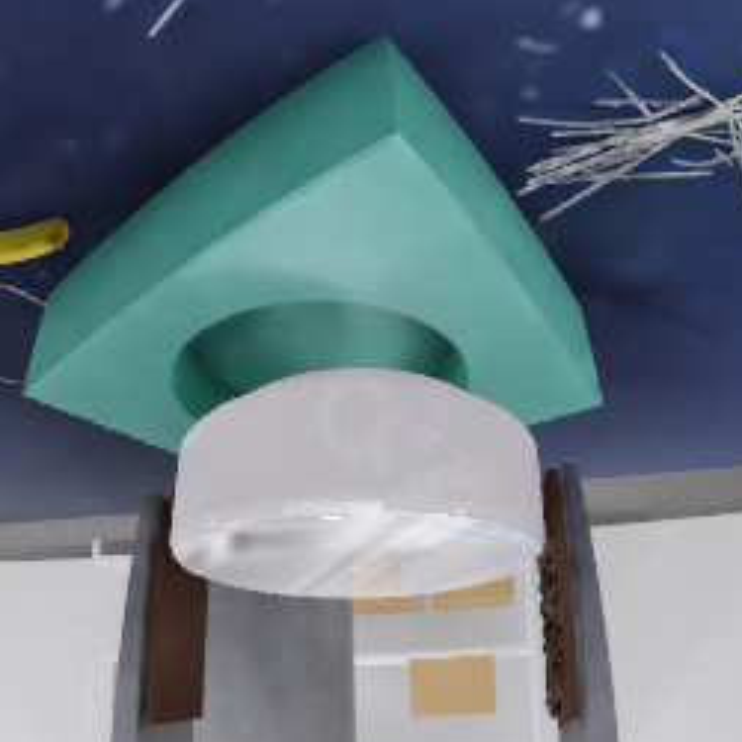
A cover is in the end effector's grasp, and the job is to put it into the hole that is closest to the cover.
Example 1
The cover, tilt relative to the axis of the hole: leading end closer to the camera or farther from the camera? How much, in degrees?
1 degree farther
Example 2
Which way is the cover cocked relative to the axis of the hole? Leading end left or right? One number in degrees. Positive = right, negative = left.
1
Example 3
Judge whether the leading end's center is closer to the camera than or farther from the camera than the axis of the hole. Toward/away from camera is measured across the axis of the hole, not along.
closer
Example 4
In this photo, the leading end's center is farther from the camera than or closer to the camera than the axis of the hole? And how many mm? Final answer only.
17.1 mm closer
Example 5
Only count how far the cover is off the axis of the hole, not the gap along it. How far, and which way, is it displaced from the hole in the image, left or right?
9.5 mm right
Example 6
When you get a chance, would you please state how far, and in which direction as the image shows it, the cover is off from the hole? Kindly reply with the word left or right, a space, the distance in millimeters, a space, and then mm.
right 9.5 mm
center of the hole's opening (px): [319, 392]
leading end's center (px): [358, 439]
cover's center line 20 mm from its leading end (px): [359, 523]
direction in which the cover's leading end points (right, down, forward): [0.00, -0.94, 0.34]
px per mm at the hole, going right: 3.7
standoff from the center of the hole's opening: 22.1 mm
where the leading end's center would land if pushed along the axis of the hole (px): [356, 357]
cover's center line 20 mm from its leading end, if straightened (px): [360, 523]
